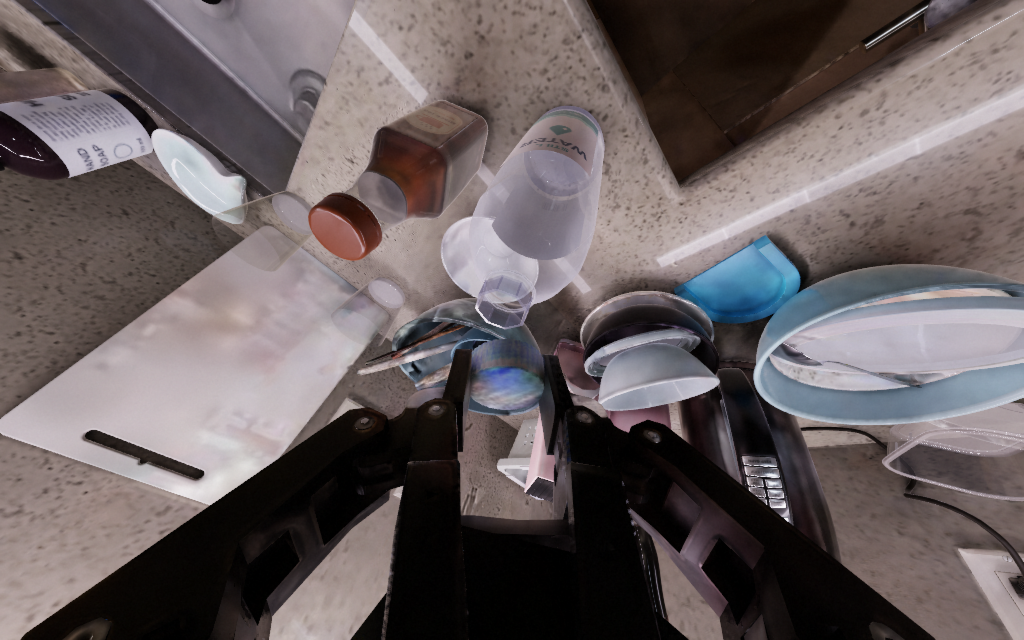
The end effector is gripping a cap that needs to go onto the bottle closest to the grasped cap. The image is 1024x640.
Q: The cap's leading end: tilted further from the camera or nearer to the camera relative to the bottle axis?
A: further
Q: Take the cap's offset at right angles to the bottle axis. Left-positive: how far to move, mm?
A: 11 mm
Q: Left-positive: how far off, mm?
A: -11 mm
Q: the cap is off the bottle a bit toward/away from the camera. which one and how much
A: away, 2 mm
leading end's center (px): (506, 363)
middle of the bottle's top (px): (501, 310)
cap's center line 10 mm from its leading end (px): (505, 382)
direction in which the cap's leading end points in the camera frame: [0.01, -0.69, 0.72]
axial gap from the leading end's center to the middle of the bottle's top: 0.027 m
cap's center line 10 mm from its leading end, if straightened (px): (500, 382)
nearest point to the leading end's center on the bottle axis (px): (484, 352)
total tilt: 14 deg
